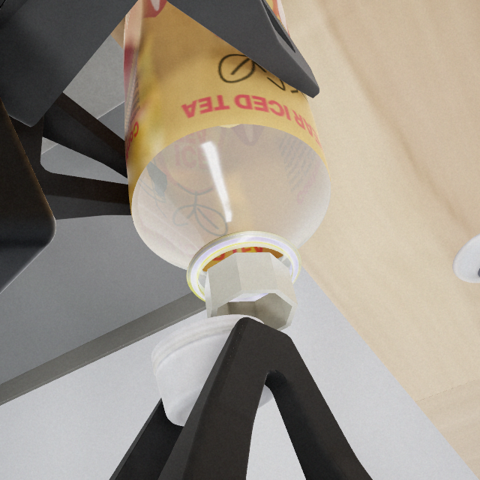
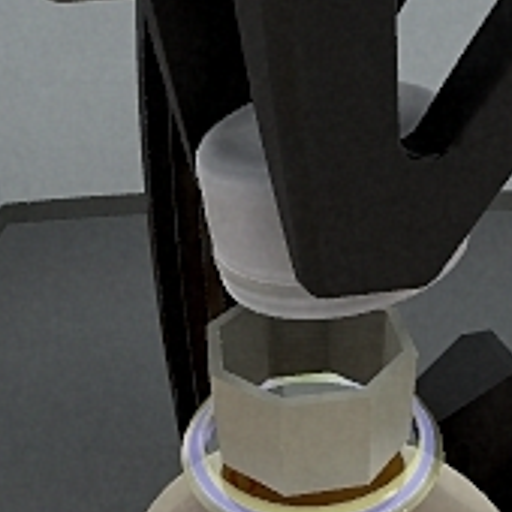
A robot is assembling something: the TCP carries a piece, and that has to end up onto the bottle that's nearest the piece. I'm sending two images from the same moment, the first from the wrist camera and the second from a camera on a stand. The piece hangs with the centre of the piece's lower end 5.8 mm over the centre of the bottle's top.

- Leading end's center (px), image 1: (209, 344)
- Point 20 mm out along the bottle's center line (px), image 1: (265, 385)
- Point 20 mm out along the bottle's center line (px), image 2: (310, 164)

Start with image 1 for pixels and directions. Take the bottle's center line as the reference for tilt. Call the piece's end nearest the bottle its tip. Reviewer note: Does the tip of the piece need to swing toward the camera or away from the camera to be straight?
The tip needs to swing 9° away from the camera.
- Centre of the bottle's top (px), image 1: (252, 316)
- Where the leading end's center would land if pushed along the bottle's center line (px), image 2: (341, 285)

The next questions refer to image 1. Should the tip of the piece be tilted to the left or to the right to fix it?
The tip should be tilted to the right.

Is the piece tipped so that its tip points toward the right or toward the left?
Its tip points toward the left.
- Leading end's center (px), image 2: (343, 242)
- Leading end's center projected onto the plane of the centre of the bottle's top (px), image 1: (207, 326)
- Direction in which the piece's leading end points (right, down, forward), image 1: [-0.27, -0.79, 0.54]
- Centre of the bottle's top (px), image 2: (308, 337)

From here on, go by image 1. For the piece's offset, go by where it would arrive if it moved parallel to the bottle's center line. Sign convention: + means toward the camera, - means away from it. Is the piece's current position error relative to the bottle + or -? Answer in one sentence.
The error is -.

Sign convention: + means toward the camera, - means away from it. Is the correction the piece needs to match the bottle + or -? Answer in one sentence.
The correction is +.
